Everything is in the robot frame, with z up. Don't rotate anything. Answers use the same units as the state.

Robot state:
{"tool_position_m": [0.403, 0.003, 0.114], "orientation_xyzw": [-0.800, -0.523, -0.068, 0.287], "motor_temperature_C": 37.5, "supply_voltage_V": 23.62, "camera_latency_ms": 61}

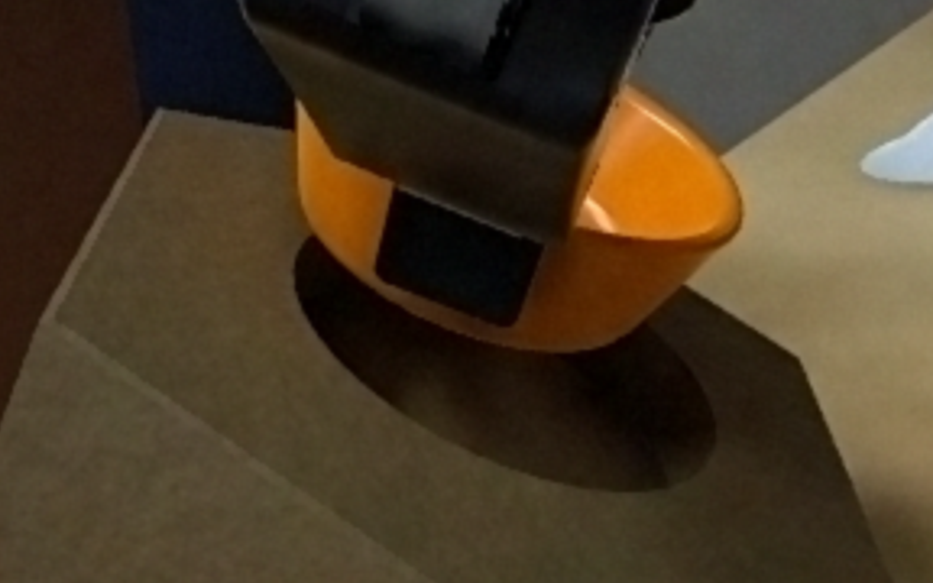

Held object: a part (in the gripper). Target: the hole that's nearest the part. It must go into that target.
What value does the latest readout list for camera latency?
61 ms
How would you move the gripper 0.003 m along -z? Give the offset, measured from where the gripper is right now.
[0.000, 0.000, -0.003]
